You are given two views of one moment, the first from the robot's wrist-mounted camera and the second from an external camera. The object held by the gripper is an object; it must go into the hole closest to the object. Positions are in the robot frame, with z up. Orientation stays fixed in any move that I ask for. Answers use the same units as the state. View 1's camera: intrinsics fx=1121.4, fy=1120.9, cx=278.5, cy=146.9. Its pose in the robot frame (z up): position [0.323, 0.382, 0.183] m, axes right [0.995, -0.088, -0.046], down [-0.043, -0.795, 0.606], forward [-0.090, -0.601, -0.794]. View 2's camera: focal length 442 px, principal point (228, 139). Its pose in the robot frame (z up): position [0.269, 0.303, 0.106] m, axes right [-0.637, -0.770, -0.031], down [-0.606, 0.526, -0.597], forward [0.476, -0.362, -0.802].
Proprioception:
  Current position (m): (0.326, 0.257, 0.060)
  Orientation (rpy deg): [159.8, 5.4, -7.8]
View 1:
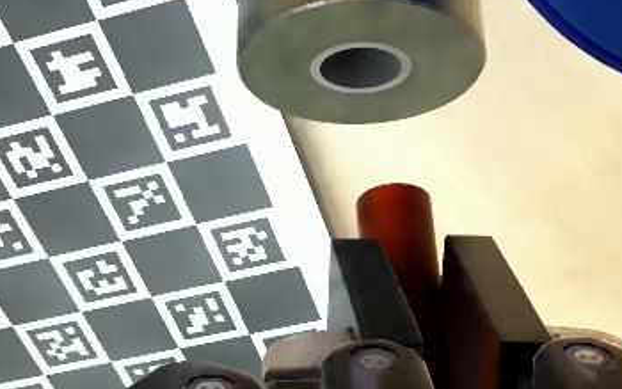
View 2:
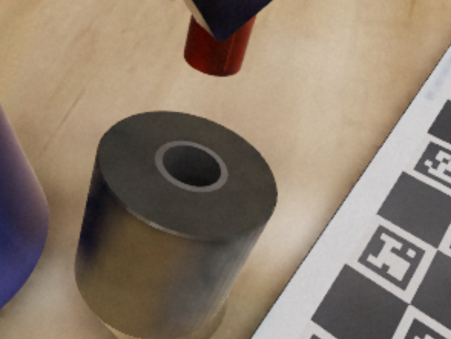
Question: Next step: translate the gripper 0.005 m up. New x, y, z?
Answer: (0.326, 0.257, 0.065)
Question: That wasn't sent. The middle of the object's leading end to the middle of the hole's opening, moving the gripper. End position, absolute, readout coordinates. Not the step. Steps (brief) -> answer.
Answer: Now at (0.326, 0.257, 0.060)
Move by (-0.004, 0.011, -0.022)
x: 0.326 - 0.004 = 0.322
y: 0.257 + 0.011 = 0.268
z: 0.060 - 0.022 = 0.038
Final answer: (0.322, 0.268, 0.038)
